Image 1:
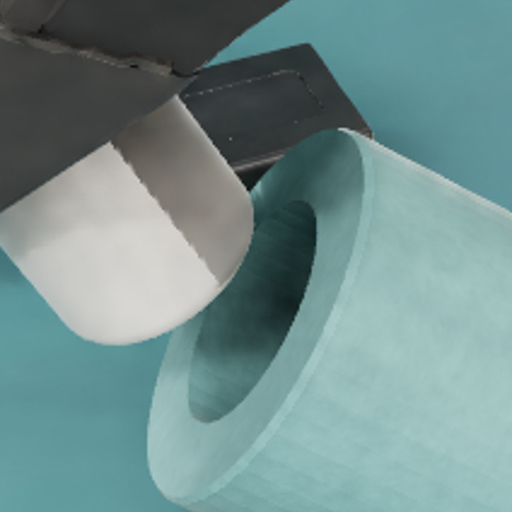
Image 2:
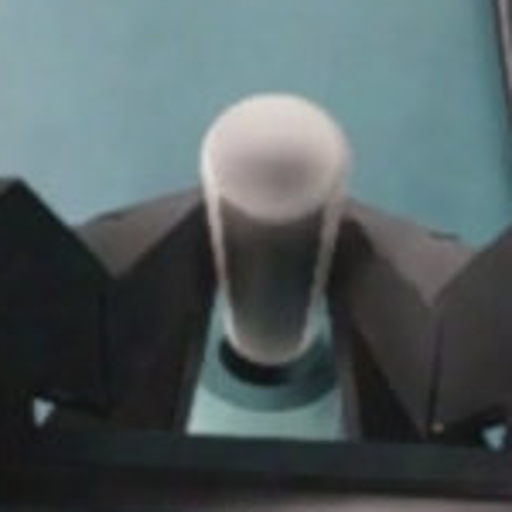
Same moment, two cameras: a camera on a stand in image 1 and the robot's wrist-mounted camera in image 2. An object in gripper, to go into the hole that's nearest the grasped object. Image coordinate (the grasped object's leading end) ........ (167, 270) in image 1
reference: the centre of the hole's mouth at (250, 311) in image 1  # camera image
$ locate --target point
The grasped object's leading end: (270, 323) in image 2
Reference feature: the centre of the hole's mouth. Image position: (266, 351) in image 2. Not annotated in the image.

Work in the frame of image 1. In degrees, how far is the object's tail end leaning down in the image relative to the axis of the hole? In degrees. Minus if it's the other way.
-22
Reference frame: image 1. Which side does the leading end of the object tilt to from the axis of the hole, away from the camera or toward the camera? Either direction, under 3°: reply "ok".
away
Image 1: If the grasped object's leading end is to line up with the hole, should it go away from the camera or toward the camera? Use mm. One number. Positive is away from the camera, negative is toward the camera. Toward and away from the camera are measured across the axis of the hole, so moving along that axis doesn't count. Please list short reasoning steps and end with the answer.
Image 1: leading end at (167, 270), hole at (250, 311)
Image 2: leading end at (270, 323), hole at (266, 351)
Let g be the gap along the axis, d the offset away from image 1's camera, and s the offset downward in image 1
s ≈ 0.0 mm
In image 1 it looks 6.6 mm out along the axis: 0.94 g + 0.34 d = 6.6
In image 2 it looks 0.3 mm across the axis (right is positive): 0.79 d - 0.61 s = 0.3
Solving: g = 6.9 mm, d = 0.4 mm
Final answer: -0.4
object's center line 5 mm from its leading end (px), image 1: (130, 224)
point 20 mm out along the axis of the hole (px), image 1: (7, 192)
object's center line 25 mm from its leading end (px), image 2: (273, 271)
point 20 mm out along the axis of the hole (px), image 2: (272, 267)
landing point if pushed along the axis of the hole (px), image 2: (268, 350)
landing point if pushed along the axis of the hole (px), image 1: (248, 310)
